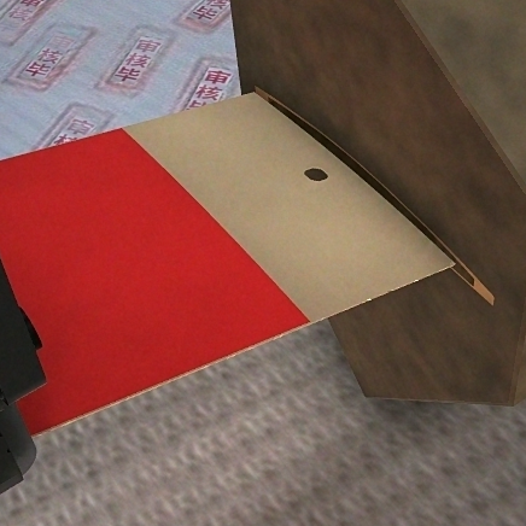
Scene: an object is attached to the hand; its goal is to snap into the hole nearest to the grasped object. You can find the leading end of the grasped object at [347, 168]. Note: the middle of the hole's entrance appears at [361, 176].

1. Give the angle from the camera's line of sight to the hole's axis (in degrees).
65
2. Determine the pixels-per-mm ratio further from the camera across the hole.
2.0
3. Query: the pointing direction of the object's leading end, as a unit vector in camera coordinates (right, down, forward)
[0.83, -0.29, 0.47]
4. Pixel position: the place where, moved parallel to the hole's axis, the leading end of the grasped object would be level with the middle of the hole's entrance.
[362, 159]
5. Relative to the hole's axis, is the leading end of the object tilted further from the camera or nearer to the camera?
further
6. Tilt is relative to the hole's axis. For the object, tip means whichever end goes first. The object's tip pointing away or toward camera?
away
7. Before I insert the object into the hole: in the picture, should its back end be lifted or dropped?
Dropped
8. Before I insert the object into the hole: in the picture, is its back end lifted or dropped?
Lifted
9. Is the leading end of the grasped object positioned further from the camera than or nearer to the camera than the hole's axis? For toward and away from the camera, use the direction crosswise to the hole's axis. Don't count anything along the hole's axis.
nearer
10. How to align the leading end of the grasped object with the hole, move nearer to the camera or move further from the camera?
further
